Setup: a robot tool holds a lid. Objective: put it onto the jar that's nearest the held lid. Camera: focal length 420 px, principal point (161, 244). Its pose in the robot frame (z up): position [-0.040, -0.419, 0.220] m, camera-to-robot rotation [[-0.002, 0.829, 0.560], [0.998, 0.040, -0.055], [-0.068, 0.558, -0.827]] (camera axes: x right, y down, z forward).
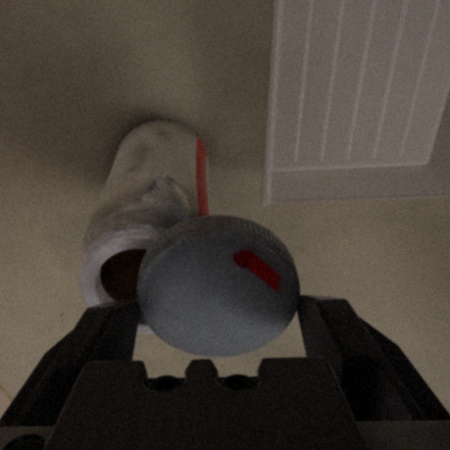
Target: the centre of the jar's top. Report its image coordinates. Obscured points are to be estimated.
(140, 290)
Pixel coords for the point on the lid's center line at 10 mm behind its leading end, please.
(216, 302)
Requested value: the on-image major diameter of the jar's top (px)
125 px
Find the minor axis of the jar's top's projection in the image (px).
96 px
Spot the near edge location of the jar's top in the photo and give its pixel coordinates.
(140, 237)
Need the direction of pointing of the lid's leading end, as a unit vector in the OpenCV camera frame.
[0.08, -0.52, 0.85]
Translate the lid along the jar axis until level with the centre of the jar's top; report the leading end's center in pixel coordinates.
(215, 276)
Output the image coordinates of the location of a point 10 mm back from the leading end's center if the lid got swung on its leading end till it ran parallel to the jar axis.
(217, 304)
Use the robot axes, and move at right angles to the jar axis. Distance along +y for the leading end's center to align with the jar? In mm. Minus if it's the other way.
-25.2
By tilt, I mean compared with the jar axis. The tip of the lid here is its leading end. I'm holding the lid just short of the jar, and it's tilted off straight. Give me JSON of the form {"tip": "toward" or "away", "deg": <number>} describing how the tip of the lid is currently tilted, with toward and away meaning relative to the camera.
{"tip": "away", "deg": 3}
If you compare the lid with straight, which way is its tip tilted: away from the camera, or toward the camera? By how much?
Away from the camera, 3 degrees
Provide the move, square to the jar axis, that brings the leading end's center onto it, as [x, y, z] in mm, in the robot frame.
[7.6, -25.2, 0.0]
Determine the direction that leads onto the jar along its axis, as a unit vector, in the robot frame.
[0.00, 0.00, -1.00]
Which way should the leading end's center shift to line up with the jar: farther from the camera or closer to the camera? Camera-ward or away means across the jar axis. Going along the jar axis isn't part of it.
Farther
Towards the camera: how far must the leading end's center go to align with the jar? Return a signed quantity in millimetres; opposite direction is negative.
-8.1
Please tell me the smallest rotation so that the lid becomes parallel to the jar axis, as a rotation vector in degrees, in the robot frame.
[-1, 3, 0]
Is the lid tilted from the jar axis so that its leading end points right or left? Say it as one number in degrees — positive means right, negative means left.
1
